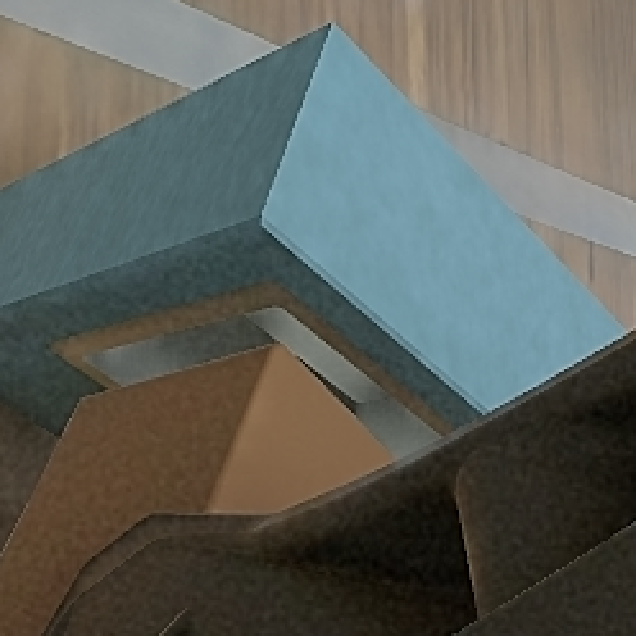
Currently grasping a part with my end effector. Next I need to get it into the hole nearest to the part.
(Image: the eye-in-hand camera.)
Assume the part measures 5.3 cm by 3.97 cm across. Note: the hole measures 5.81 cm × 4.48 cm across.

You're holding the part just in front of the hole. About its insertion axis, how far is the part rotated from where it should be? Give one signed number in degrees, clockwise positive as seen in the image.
+2°
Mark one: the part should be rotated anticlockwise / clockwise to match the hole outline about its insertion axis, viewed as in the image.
anticlockwise
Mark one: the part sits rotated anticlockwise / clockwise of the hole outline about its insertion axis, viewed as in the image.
clockwise
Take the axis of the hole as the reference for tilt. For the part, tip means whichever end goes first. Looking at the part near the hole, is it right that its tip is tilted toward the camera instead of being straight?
No
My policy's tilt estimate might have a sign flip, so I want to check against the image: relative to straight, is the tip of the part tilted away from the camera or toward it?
The tip is tilted away from the camera.
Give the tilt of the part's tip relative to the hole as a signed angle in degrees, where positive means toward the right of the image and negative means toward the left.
+2°
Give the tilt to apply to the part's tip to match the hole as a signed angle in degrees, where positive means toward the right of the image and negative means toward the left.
-2°
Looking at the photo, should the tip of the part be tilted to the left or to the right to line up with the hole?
To the left.
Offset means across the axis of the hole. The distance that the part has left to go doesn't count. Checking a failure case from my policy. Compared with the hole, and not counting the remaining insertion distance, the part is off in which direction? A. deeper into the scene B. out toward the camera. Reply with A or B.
B
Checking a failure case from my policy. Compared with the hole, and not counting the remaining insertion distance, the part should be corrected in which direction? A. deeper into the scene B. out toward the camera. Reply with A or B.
A
